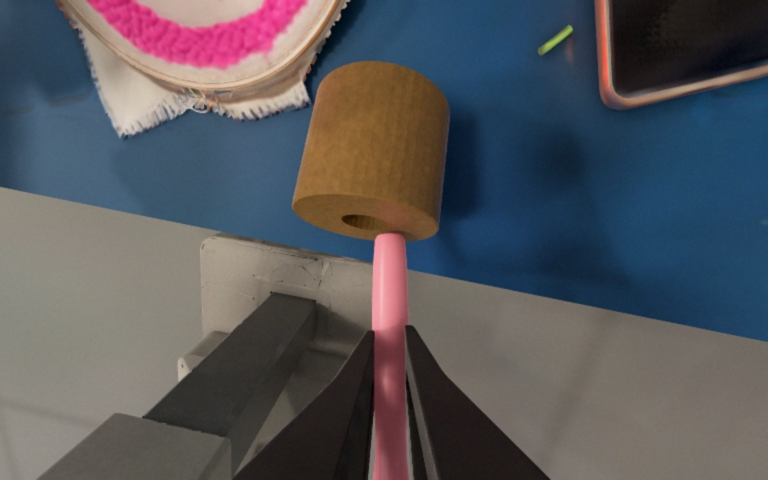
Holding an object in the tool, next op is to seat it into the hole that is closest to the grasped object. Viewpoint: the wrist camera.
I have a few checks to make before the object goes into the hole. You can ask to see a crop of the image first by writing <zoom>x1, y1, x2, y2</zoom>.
<zoom>300, 170, 500, 370</zoom>
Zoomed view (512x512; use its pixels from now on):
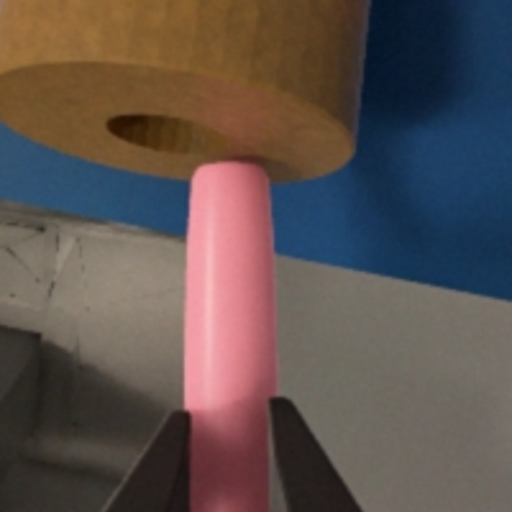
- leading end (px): [230, 170]
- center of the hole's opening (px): [167, 135]
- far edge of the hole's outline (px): [167, 152]
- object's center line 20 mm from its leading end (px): [230, 302]
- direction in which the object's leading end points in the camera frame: [0.00, -0.97, 0.23]
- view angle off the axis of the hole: 74°
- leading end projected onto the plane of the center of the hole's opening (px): [232, 154]
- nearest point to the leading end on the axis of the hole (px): [164, 153]
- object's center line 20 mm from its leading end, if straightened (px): [211, 300]
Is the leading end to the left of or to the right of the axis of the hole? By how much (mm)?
10 mm right
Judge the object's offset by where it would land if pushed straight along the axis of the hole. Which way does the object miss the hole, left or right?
right
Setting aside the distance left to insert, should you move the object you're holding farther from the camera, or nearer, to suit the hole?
Nearer
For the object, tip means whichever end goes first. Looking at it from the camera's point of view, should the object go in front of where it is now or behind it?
front
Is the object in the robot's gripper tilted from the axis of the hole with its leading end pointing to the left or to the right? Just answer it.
left
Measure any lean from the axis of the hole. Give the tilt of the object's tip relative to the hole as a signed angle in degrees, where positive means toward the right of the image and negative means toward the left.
-8°
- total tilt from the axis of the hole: 8°
